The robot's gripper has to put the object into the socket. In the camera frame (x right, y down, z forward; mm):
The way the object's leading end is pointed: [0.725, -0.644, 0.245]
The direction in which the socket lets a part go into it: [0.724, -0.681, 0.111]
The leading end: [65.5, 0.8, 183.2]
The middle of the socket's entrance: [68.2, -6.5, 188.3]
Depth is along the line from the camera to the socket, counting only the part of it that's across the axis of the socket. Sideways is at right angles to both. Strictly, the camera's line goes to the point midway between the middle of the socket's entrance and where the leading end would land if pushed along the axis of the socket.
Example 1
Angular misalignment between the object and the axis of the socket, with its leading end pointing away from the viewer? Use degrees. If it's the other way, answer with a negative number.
+8
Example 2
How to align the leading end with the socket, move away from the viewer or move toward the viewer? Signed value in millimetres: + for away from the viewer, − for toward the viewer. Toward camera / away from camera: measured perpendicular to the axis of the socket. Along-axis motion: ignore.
+3
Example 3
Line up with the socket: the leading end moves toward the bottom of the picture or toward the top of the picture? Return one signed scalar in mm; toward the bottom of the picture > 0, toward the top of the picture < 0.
-4
